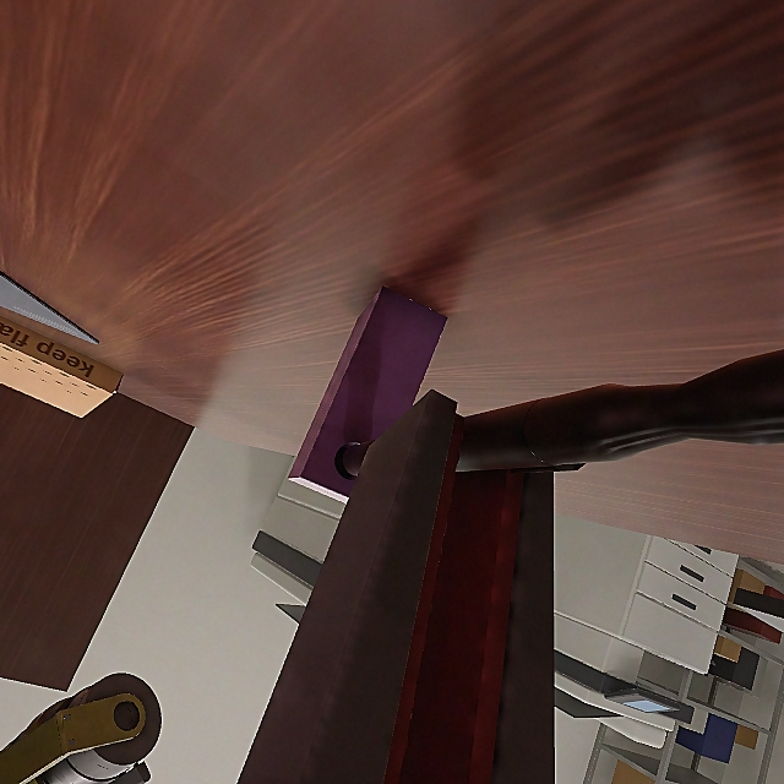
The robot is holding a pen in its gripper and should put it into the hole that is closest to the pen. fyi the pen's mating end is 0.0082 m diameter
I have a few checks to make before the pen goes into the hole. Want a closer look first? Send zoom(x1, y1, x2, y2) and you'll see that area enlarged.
zoom(280, 380, 410, 510)
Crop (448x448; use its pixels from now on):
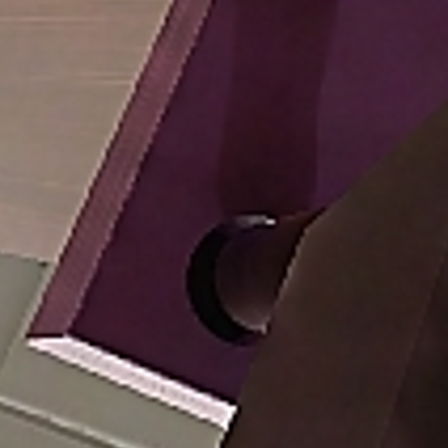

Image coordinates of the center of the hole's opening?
(251, 281)

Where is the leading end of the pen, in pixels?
(263, 277)

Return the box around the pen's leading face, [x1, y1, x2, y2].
[211, 223, 314, 332]

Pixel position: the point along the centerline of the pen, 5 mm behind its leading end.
(283, 274)

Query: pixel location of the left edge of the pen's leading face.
(211, 276)

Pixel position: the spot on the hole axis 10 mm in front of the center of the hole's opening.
(277, 276)

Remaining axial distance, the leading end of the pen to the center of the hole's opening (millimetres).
Hard to tell from nearly end-on: probably 0 to 14 mm. A look from the side would help.

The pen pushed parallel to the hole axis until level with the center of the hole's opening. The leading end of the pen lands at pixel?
(254, 279)

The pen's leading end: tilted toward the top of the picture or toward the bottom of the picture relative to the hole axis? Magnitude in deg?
0 degrees
